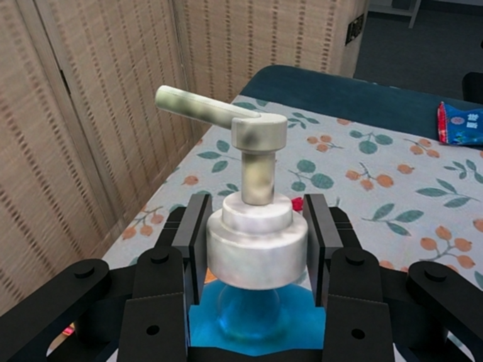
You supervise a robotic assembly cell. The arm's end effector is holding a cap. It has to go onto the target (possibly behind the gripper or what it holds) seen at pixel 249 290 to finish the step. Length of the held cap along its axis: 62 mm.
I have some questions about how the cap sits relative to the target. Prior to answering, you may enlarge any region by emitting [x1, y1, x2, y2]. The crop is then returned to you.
[150, 92, 420, 362]
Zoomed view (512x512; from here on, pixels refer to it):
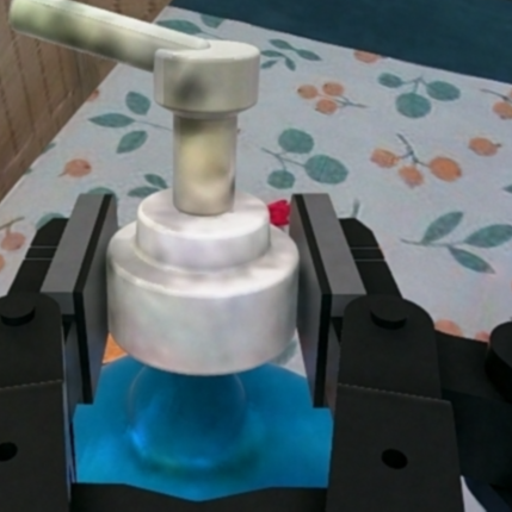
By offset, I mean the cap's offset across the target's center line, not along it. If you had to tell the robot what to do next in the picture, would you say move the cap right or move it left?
I'd say move it left.
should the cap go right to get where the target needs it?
no
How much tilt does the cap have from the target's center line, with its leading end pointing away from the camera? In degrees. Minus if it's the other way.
-25
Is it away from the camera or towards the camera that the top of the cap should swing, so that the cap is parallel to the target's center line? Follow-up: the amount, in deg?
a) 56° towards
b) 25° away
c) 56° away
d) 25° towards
d
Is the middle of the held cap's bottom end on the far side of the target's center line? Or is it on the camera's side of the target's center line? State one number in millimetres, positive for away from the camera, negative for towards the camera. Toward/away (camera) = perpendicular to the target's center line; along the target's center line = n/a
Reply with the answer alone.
-11
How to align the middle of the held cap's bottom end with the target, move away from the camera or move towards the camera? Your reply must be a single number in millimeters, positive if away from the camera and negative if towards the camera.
11
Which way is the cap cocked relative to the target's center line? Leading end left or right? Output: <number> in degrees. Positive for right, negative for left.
1
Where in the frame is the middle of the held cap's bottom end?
[200, 321]
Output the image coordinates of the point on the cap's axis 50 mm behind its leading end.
[207, 65]
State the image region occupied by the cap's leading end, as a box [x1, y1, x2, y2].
[107, 277, 295, 378]
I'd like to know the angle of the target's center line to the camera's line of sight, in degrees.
30°
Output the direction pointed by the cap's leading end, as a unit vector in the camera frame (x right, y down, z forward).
[-0.01, 0.94, 0.33]
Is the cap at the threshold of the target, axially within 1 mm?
no
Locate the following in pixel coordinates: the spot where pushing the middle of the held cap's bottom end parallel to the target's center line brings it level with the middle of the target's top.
[195, 420]
